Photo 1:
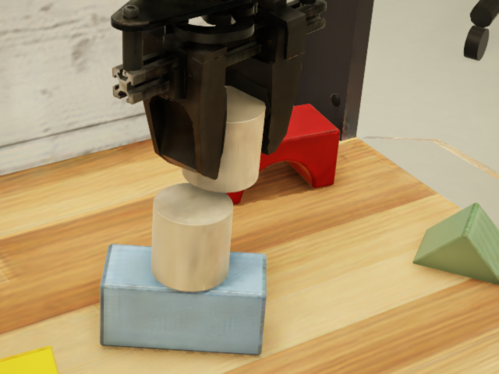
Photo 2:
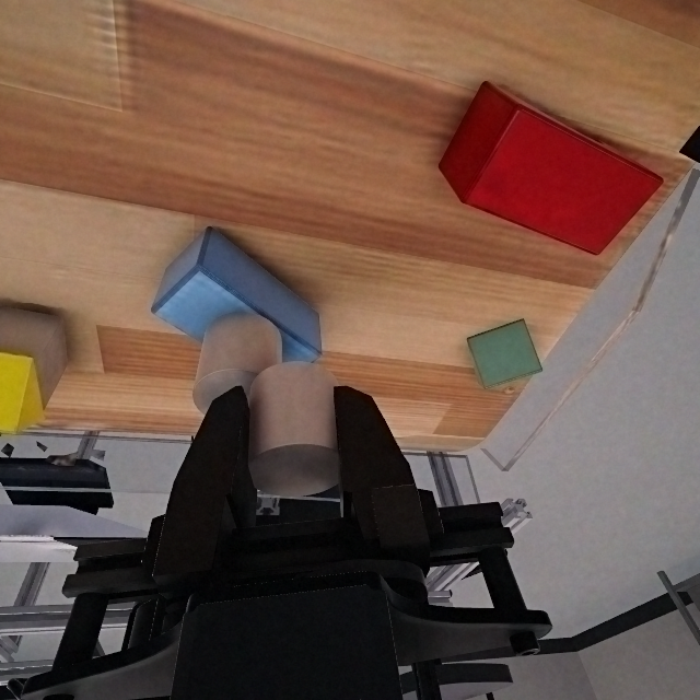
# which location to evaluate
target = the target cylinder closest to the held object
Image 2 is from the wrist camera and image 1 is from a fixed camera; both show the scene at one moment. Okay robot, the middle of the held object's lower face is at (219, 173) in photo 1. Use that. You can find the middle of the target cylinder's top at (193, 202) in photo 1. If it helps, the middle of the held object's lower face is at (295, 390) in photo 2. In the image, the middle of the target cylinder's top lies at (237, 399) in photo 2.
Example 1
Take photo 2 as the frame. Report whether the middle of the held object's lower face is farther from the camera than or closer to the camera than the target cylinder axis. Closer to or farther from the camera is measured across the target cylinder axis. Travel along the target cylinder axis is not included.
Closer
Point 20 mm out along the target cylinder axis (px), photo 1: (196, 153)
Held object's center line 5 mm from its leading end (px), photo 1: (221, 161)
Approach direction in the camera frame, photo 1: [-0.07, 0.86, 0.51]
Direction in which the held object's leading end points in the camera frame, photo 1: [-0.09, 0.85, 0.52]
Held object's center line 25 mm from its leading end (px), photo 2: (297, 459)
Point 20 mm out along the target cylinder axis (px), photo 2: (232, 451)
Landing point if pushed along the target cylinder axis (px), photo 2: (295, 385)
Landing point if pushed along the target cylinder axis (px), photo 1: (219, 178)

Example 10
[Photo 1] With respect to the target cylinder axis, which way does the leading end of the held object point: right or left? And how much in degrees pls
Left, 1°
